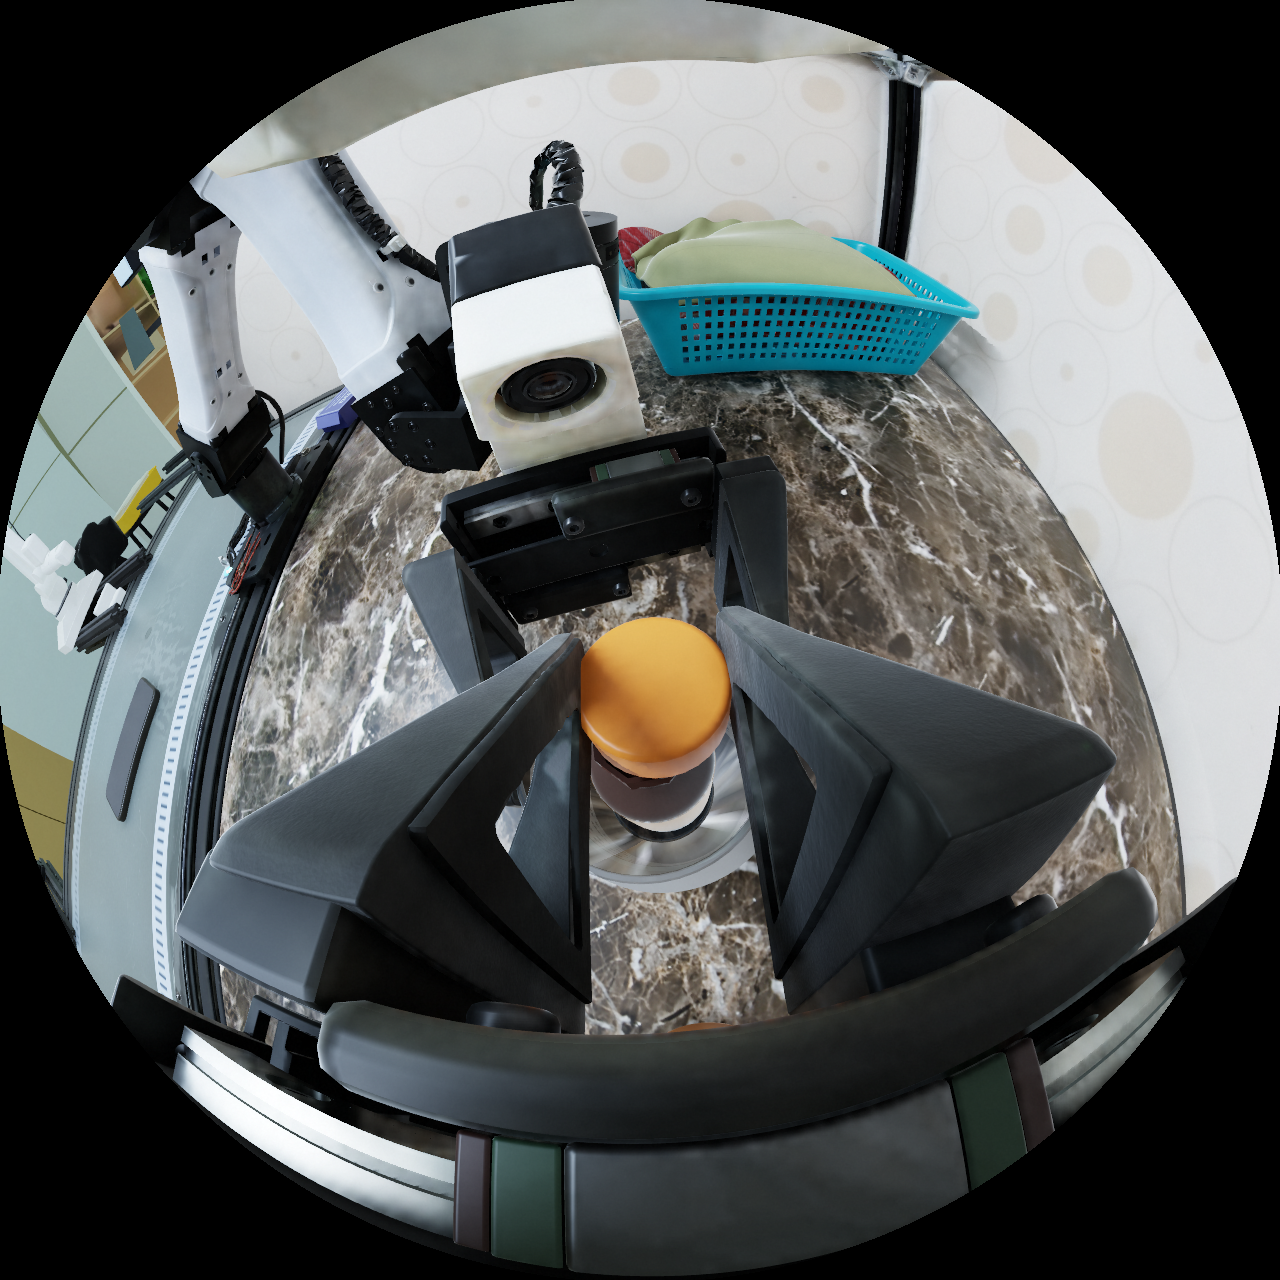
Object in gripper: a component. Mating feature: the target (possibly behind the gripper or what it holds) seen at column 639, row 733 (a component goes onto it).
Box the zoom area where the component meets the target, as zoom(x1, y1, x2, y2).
zoom(570, 590, 810, 830)
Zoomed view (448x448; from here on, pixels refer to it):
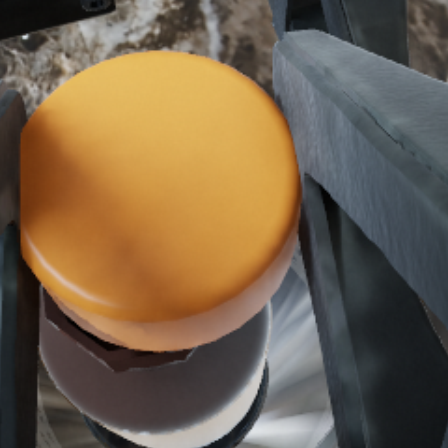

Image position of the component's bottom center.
(162,220)

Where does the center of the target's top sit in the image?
(129,268)

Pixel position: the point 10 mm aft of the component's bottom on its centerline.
(153,185)

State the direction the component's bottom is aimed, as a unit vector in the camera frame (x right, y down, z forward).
[0.14, 0.52, 0.84]

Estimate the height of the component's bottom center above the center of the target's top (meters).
0.0165

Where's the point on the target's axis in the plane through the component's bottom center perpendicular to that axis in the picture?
(114,232)

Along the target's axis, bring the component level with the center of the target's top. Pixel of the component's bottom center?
(172,258)

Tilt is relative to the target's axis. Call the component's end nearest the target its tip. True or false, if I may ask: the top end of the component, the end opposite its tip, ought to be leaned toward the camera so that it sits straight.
True

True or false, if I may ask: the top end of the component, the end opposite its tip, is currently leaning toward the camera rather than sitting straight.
False

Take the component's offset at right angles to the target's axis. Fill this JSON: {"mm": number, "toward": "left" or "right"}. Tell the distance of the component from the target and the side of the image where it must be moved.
{"mm": 6.1, "toward": "left"}

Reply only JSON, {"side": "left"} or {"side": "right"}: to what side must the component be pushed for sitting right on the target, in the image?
{"side": "left"}

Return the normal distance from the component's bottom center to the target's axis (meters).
0.0061

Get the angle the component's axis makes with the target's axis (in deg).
4.1
